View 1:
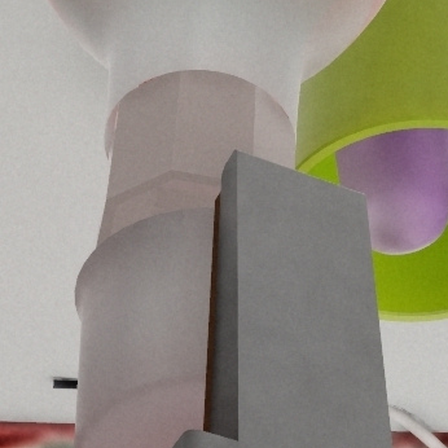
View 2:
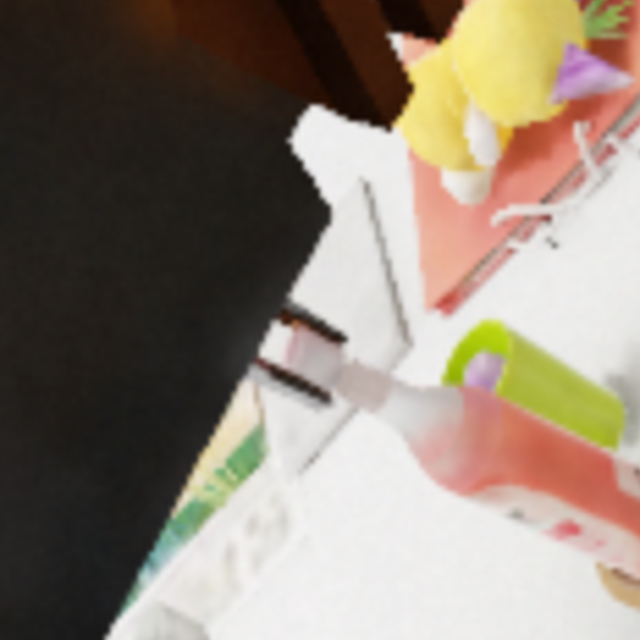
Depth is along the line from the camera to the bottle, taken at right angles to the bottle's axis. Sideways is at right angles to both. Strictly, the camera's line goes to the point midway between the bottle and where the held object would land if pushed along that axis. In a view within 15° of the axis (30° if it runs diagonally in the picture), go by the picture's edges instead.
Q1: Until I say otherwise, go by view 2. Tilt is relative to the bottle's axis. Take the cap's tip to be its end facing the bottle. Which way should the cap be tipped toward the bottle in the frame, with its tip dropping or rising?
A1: dropping

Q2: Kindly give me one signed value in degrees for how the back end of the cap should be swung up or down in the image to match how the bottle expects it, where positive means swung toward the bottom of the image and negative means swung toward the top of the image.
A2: -2°

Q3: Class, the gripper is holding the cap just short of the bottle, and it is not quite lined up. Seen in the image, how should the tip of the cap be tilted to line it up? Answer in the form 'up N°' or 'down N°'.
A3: down 2°

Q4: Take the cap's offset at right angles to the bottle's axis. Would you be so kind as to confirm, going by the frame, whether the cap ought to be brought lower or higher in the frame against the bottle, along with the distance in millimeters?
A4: Higher, 1.8 mm

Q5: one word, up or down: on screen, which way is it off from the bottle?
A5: down

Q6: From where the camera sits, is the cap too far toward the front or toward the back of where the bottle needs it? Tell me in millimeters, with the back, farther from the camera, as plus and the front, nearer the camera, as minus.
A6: +1.7 mm

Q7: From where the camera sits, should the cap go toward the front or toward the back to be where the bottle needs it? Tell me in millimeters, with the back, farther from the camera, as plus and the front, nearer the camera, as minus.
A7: -1.7 mm

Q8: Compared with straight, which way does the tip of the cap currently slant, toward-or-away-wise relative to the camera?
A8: Toward the camera

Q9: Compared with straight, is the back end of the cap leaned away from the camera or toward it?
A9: Away from the camera
